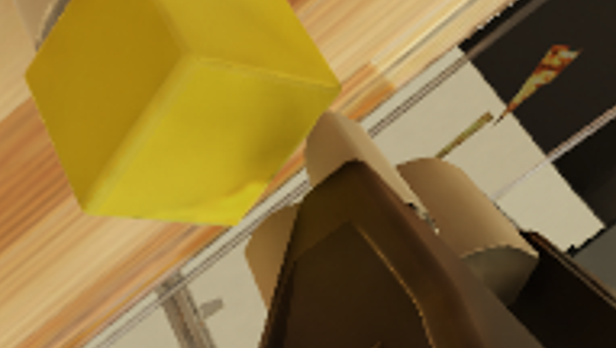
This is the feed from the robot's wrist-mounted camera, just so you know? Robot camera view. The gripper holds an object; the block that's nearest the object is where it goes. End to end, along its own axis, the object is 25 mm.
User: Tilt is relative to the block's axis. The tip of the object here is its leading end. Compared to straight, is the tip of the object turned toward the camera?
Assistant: No
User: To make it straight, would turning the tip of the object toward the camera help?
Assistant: Yes
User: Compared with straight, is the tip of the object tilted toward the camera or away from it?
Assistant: The tip is tilted 27° away from the camera.
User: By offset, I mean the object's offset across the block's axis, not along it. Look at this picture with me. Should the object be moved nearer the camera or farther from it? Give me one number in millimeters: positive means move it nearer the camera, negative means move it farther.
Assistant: +10.4 mm
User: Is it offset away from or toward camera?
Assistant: Away
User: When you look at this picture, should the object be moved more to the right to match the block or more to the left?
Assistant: left
